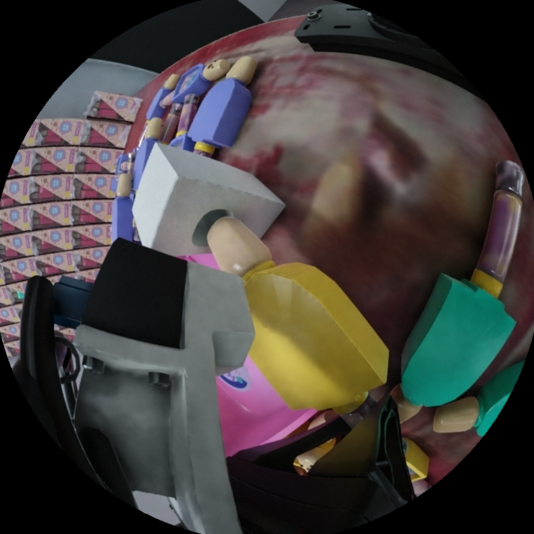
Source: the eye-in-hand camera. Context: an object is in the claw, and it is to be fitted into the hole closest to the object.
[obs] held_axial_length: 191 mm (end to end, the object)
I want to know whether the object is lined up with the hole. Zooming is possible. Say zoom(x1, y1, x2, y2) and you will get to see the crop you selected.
zoom(90, 150, 330, 390)
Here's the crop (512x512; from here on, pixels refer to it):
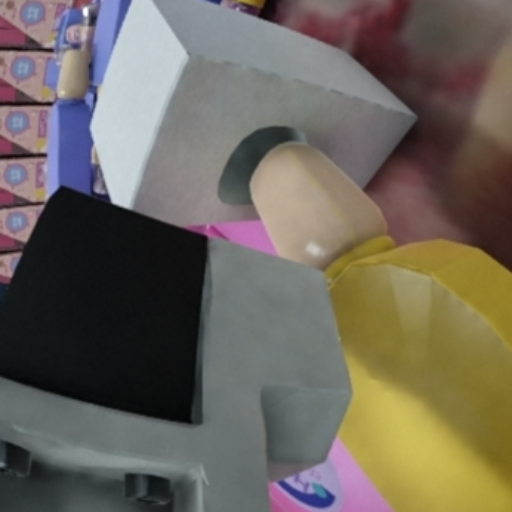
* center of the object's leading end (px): (278, 165)
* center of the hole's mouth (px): (262, 168)
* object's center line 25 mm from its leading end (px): (327, 233)
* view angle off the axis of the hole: 53°
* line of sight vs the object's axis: 58°
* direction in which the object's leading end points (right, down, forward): [-0.59, -0.77, 0.25]
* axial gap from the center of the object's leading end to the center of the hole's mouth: 1 mm
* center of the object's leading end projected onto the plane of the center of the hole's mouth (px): (276, 163)
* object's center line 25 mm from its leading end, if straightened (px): (326, 230)

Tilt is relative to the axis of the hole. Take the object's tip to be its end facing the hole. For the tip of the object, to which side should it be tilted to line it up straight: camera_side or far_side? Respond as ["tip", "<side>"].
["tip", "far_side"]

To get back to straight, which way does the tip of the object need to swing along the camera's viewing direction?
Away from the camera

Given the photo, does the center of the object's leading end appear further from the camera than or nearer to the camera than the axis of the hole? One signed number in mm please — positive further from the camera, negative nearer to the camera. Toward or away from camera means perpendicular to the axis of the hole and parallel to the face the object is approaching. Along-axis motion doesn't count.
2

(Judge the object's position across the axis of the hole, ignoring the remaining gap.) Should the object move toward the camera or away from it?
toward
